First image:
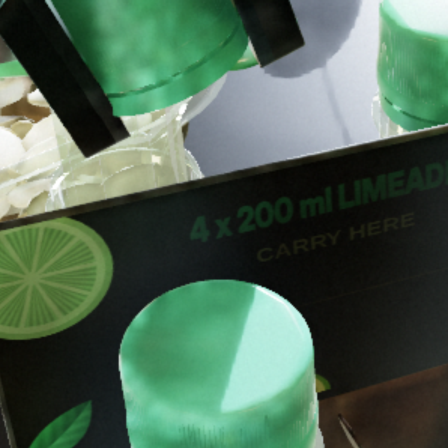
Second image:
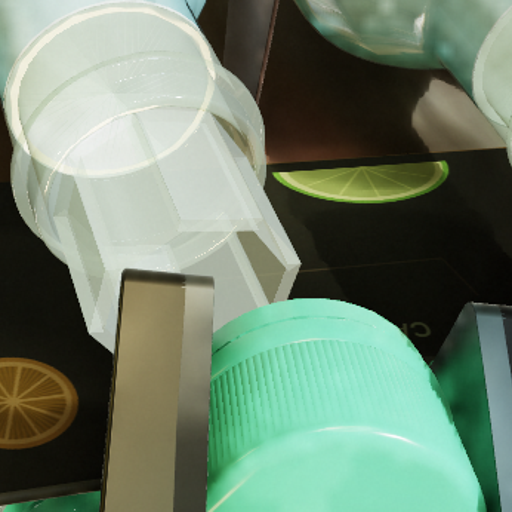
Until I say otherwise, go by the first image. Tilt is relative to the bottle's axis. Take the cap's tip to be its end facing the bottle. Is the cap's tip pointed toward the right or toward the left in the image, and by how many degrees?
Toward the right, 19°

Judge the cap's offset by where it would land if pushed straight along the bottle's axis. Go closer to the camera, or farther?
Farther.

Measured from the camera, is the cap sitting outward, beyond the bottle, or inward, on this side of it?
Inward

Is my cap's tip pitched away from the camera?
No.

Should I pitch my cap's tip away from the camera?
Yes.

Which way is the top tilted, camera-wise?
Away from the camera.

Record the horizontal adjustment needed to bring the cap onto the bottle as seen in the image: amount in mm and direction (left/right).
9.3 mm left

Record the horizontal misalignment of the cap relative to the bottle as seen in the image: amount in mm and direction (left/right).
9.3 mm right

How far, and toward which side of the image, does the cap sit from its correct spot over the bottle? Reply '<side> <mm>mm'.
right 9.3mm
